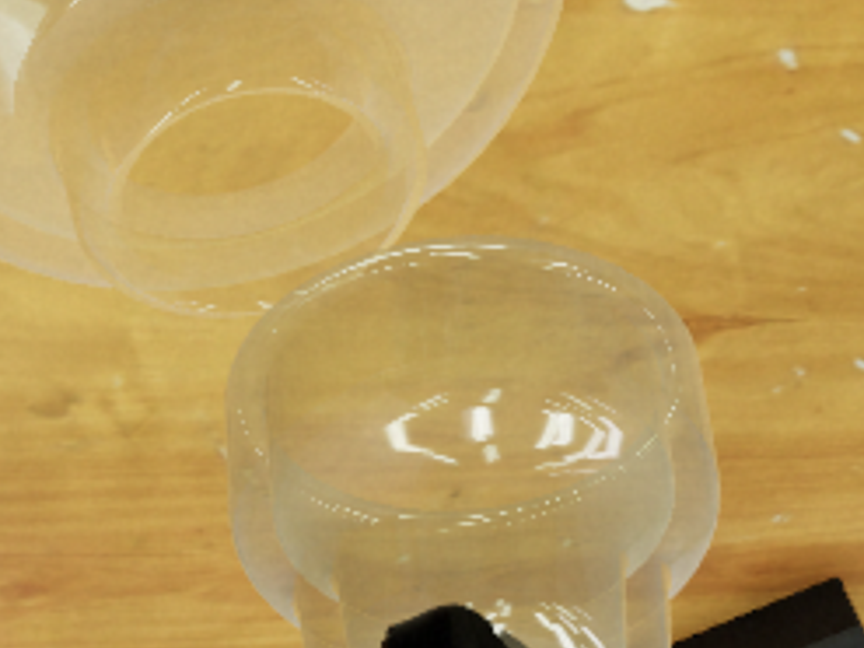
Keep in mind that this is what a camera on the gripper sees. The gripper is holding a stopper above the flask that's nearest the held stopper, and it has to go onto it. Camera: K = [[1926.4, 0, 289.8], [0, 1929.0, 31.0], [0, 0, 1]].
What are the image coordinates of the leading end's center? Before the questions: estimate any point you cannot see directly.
(460, 388)
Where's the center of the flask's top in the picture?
(256, 205)
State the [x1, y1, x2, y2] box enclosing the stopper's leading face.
[225, 227, 697, 525]
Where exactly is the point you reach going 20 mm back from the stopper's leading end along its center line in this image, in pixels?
(482, 603)
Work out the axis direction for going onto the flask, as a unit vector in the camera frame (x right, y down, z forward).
[-0.20, -0.63, 0.75]
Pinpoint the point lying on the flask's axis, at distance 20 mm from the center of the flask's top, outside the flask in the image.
(304, 387)
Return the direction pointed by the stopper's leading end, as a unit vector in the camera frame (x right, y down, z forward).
[-0.01, -0.66, 0.75]
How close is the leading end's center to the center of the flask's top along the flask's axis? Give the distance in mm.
15.4 mm
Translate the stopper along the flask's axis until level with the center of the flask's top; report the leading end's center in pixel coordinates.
(415, 254)
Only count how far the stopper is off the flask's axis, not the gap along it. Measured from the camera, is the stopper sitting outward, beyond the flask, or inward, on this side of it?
Outward
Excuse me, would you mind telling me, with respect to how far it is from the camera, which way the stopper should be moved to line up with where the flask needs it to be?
Nearer the camera
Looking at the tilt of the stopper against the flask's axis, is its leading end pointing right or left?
Right
